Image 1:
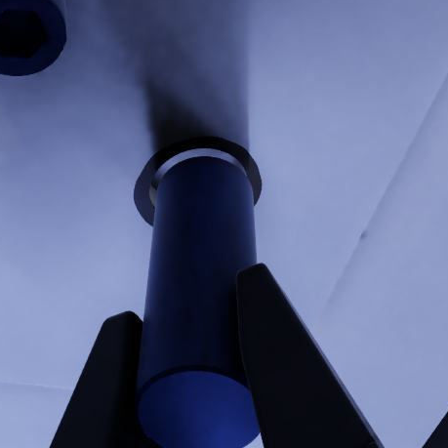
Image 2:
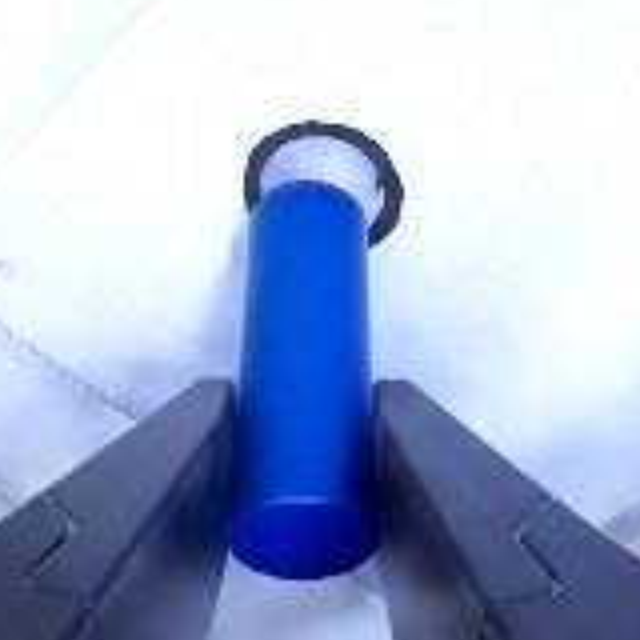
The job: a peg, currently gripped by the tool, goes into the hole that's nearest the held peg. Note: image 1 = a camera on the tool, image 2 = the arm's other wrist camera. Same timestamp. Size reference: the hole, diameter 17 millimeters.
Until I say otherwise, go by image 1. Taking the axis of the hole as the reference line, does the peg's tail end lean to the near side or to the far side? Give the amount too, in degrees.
6.5 degrees to the near side

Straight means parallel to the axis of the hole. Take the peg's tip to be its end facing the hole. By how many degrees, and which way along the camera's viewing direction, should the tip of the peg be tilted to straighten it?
6.5° toward the camera

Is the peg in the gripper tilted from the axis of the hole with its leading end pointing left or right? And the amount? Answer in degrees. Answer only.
8.9 degrees right

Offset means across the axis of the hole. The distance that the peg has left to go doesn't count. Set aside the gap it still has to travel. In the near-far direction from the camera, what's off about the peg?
It's too near the camera.

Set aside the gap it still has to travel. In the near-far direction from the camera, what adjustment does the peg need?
Move it farther from the camera.

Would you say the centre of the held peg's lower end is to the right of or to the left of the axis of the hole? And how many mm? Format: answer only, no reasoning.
0.7 mm right
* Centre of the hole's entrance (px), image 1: (198, 189)
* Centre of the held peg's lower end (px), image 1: (204, 195)
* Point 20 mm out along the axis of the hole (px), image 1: (218, 265)
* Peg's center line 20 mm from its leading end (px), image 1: (201, 268)
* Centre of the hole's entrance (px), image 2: (320, 193)
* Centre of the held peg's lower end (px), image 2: (307, 224)
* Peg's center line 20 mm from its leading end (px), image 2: (306, 334)
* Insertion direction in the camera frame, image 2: [0.14, -0.63, 0.76]
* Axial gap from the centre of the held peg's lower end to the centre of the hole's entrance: 5.0 mm
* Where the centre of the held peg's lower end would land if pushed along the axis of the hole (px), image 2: (312, 205)
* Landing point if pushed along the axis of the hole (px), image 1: (200, 178)
